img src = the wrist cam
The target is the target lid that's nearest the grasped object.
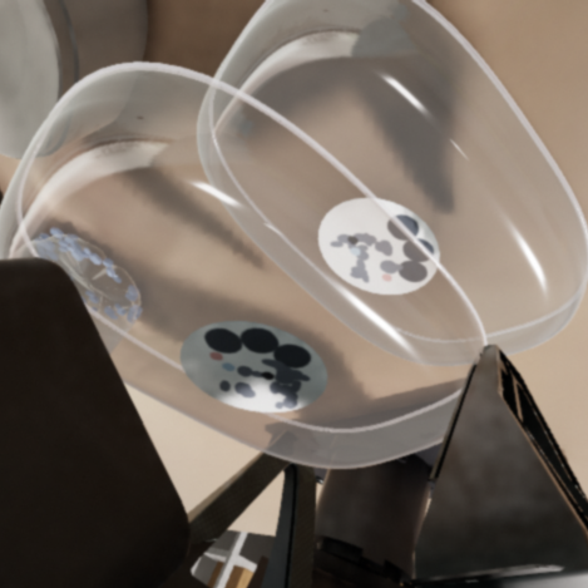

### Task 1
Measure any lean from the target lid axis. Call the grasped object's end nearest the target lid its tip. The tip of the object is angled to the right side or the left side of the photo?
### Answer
It is angled to the left side.
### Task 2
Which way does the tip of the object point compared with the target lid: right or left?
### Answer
Left
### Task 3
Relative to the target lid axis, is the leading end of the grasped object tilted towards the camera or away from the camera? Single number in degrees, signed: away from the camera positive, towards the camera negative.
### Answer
+9
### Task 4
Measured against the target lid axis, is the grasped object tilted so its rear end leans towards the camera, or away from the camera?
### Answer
Towards
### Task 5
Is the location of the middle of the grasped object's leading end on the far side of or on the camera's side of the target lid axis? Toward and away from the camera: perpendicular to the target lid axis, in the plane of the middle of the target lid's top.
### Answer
Far side
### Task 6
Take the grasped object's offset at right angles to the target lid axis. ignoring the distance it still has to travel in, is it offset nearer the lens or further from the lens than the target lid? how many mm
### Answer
further from the lens, 13.5 mm
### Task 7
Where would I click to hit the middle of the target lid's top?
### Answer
(376, 251)
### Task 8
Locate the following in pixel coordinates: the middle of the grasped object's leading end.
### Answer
(269, 310)
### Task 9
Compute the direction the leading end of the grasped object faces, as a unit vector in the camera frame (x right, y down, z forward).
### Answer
[0.11, -0.69, 0.71]
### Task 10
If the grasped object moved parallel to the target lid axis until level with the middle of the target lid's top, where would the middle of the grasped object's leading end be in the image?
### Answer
(304, 249)
